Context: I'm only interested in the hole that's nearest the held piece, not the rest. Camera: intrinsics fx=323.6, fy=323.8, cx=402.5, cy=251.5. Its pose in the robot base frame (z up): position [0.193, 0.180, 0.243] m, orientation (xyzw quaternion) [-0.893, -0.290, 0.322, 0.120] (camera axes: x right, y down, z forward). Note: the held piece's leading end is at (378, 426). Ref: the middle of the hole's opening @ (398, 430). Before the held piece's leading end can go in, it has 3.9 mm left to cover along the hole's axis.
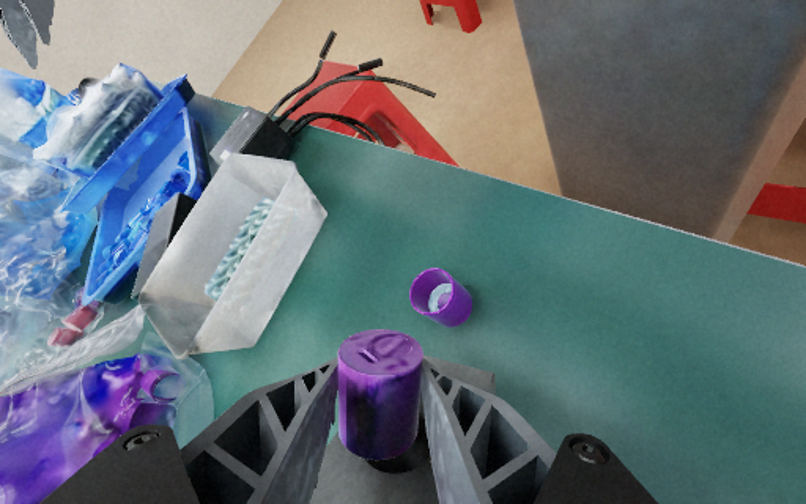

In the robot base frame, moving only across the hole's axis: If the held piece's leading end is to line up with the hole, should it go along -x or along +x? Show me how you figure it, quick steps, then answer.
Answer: Move right ≈ 6.6 mm, along [0.40, 0.76, -0.52]
Move farther from the camera ≈ -1.1 mm, along [-0.89, 0.18, -0.41]
x: 6.6 × 0.4 + -1.1 × -0.89 = 3.6 mm
Answer: +x
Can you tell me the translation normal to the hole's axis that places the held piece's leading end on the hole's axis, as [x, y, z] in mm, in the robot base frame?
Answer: [3.5, 4.8, -3.0]
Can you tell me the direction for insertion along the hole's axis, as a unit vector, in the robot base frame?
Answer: [0.22, -0.63, -0.75]
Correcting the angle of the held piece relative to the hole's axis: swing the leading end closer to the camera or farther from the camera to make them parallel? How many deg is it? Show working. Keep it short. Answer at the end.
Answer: If it were straight, the held piece would be seen about 39° from end-on
It's seen about 47° from end-on
Its rear end leans 47 - 39 = 8° farther from the camera, so its leading end points closer to the camera
Answer: 8 degrees farther
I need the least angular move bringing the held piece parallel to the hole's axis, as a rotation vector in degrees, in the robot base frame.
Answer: [14, 3, 2]
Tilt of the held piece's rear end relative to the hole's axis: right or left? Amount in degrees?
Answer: 13 degrees right
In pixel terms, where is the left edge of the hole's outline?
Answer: (358, 443)
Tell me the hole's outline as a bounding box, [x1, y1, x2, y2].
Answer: [358, 396, 440, 473]
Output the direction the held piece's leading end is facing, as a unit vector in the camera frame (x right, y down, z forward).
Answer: [-0.05, 0.97, 0.25]
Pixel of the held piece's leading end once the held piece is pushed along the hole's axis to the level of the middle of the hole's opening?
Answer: (380, 433)
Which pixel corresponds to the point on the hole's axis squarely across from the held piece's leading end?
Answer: (397, 423)
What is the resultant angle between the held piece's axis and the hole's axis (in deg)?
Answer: 14
